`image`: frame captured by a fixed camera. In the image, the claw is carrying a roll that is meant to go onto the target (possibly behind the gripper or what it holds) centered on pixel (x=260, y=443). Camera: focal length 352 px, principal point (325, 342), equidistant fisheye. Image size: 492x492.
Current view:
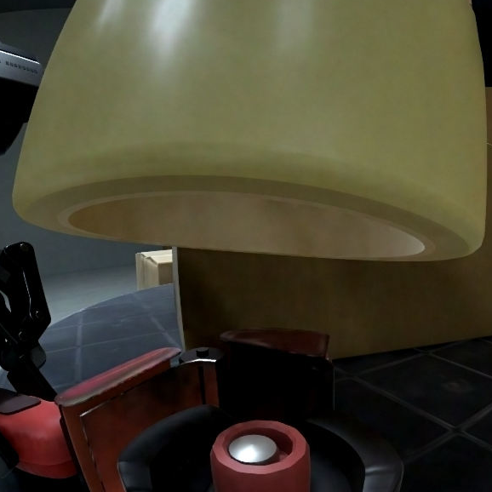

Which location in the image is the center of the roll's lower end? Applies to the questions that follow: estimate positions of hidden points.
(245, 236)
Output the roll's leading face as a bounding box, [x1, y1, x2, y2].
[11, 167, 482, 262]
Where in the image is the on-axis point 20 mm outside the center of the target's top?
(256, 363)
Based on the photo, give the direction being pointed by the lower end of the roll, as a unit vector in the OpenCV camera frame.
[-0.09, 0.98, 0.16]
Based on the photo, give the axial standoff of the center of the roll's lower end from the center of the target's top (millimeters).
45.4
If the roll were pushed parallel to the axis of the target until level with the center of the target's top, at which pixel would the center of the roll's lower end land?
(250, 418)
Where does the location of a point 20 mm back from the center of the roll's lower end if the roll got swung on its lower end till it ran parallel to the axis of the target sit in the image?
(248, 148)
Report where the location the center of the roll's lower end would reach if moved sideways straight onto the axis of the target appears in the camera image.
(255, 238)
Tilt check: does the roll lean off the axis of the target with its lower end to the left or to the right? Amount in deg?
5 degrees left
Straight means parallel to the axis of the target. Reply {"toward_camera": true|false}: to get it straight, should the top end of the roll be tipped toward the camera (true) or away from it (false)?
{"toward_camera": true}
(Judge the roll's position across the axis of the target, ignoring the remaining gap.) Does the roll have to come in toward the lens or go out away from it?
in
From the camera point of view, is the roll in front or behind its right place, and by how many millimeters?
Behind, 11.7 mm
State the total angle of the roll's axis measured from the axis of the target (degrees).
10
